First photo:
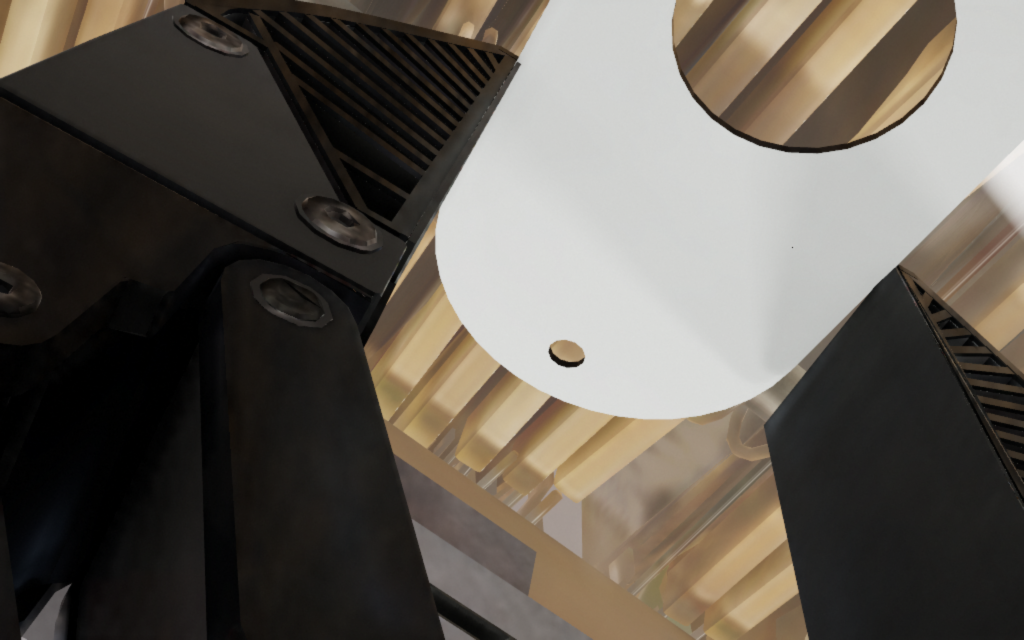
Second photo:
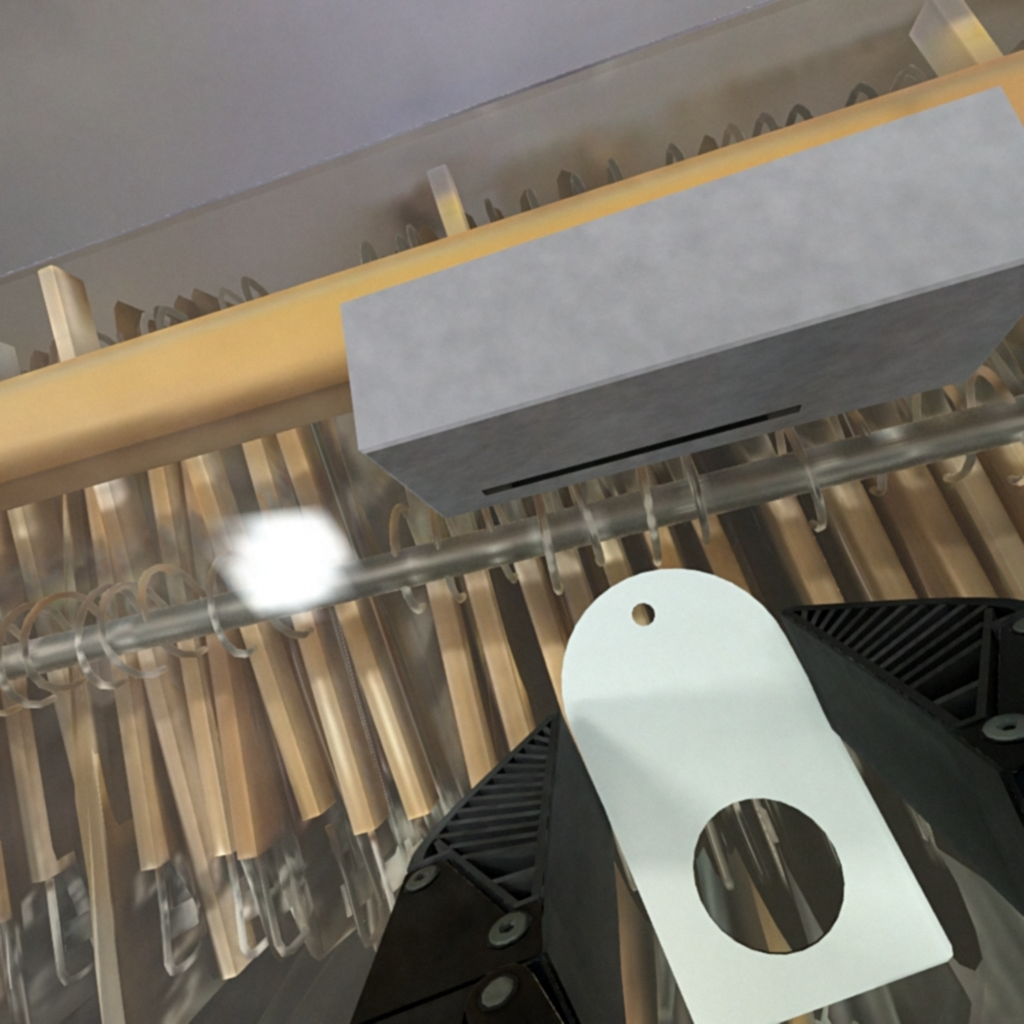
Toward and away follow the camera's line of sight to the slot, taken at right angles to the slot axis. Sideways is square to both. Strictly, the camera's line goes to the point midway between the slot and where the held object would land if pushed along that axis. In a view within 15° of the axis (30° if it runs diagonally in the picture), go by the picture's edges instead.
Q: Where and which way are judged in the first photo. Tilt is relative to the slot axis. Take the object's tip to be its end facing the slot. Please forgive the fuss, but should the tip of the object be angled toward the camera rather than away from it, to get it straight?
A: Yes

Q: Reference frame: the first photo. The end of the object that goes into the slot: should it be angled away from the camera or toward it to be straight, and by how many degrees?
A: Toward the camera, 2°

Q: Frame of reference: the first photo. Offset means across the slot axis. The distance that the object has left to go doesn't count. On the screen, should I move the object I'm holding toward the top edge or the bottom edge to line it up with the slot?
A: bottom

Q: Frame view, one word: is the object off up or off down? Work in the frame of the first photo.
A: up

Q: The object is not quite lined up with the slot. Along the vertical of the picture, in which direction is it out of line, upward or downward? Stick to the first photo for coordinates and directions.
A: Upward

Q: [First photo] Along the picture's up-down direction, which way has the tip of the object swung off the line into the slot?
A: Downward

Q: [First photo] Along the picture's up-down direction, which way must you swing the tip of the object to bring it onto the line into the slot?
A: Upward

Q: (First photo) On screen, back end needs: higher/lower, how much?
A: Lower, 11°

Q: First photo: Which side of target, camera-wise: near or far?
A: Far.

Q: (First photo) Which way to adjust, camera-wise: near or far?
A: Near.

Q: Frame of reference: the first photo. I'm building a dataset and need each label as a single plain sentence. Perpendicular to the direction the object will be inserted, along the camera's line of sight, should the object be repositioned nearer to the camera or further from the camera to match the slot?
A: It should be repositioned nearer to the camera.
